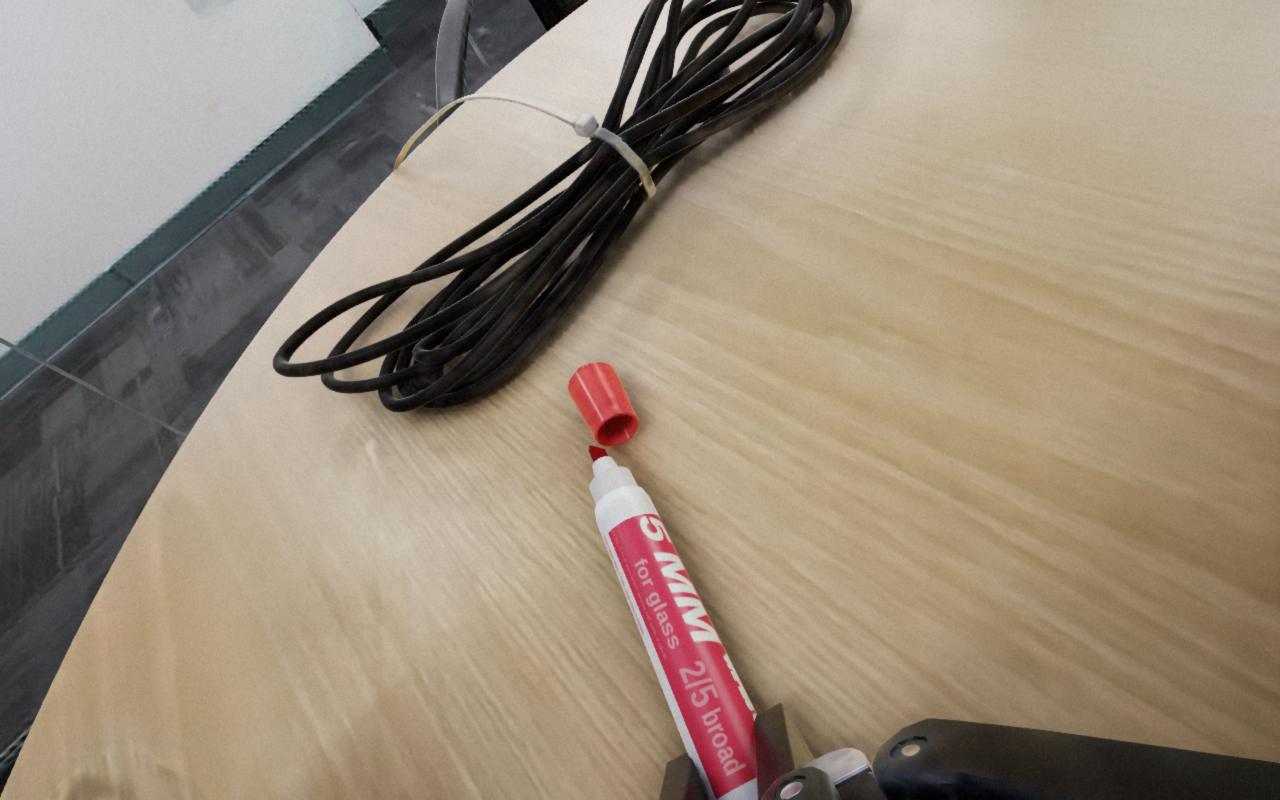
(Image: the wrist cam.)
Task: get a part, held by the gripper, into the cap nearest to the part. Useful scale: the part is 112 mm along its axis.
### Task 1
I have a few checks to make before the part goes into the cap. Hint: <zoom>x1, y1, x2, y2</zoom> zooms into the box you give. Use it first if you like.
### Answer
<zoom>470, 380, 670, 580</zoom>
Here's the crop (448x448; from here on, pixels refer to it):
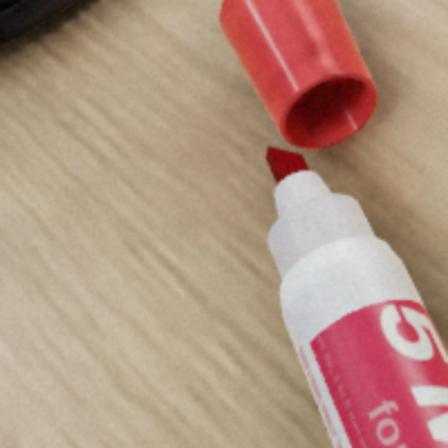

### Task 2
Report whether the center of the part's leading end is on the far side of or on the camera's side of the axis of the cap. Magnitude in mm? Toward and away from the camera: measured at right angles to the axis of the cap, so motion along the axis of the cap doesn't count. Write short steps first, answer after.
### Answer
Leading end at (275, 150), cap at (329, 112)
Gap along the axis ≈ 6.4 mm
Pushed straight in, it lands at (259, 117)
Its miss has a component of 26.6 px towards the camera
Scale that way ≈ 4.55 px/mm
Offset = 26.6 / 4.55 = 5.8 mm
=> 5.8 mm to the camera's side

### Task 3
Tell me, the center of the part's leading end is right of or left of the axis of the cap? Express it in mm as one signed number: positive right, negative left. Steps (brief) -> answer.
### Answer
Leading end at (275, 150), cap at (329, 112)
Gap along the axis ≈ 6.4 mm
Pushed straight in, it lands at (259, 117)
Its miss has a component of 64.4 px left
Scale that way ≈ 7.18 px/mm
Offset = 64.4 / 7.18 = 9.0 mm
=> -9.0

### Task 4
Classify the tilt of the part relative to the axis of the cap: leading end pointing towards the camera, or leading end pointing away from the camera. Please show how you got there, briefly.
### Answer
Leading end at (275, 150)
30 mm back along its center line: (357, 336)
If it were straight, that would be at (356, 327)
The difference has a component of 9.3 px away from the camera
At about 4.23 px/mm, that's 9.3 / 4.23 = 2.2 mm
Its back end leans asin(2.2 / 30) = 4° that way, so its leading end points towards the camera
=> Towards
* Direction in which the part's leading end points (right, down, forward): [-0.38, -0.71, 0.59]
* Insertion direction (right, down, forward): [-0.38, -0.66, 0.65]
